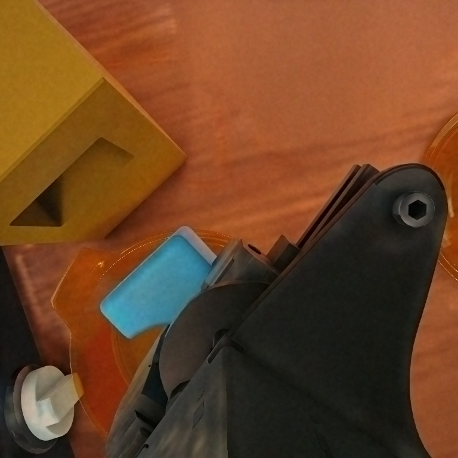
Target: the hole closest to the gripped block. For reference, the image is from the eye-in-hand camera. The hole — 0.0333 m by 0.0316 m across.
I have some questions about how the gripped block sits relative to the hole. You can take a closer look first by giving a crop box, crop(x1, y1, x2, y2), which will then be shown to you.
crop(0, 20, 270, 290)
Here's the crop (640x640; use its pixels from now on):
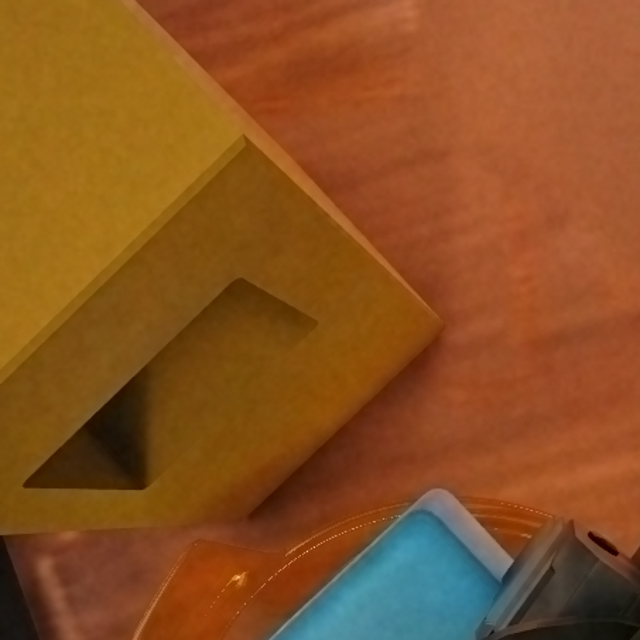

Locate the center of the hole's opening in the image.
(185, 396)

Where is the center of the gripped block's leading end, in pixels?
(343, 571)

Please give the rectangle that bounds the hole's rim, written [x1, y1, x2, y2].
[18, 275, 320, 490]

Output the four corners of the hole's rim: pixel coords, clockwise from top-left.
(18, 487), (238, 275), (320, 322), (145, 490)

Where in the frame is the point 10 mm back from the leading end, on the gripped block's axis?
(396, 627)

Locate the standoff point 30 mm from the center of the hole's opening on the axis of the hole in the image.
(349, 578)

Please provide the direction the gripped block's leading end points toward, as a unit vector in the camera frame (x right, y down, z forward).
[-0.68, -0.73, -0.08]

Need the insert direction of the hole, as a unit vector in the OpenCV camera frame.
[-0.68, -0.73, 0.06]

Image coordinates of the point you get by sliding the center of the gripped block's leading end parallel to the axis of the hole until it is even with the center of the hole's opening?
(201, 414)

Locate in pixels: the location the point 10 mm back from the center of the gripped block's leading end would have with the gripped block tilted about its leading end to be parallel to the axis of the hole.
(394, 628)

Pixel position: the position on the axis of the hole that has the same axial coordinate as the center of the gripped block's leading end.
(336, 563)

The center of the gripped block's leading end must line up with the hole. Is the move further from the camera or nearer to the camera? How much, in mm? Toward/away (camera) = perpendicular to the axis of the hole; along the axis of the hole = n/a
9.4 mm nearer

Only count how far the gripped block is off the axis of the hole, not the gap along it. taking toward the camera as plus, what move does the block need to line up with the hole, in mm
+9.4 mm

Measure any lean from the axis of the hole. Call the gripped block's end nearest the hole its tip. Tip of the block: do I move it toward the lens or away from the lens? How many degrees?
Away from the lens, 8°

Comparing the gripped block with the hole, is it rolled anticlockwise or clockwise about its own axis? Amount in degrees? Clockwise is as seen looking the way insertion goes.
0 degrees

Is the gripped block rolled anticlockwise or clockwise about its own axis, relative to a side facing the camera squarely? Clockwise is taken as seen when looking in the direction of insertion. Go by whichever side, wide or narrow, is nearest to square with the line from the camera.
Anticlockwise

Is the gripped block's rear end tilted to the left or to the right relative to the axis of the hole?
Right

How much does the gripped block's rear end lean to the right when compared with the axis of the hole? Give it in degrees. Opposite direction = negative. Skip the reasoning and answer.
+2
